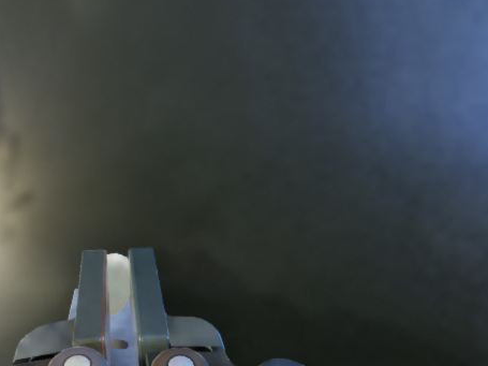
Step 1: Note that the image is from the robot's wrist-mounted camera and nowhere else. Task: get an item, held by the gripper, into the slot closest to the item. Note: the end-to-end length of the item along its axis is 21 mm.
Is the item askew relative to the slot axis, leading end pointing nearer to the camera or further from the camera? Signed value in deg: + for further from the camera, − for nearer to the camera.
5.4
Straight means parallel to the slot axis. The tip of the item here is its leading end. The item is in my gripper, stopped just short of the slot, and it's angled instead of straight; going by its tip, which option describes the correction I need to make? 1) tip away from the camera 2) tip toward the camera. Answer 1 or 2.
2
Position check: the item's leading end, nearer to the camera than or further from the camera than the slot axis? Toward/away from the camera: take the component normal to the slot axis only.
Further
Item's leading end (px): (108, 315)
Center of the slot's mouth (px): (105, 342)
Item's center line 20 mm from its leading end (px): (115, 256)
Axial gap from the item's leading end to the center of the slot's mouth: 8.9 mm
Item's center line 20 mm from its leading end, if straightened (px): (115, 253)
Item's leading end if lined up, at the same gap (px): (108, 316)
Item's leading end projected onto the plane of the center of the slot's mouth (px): (105, 341)
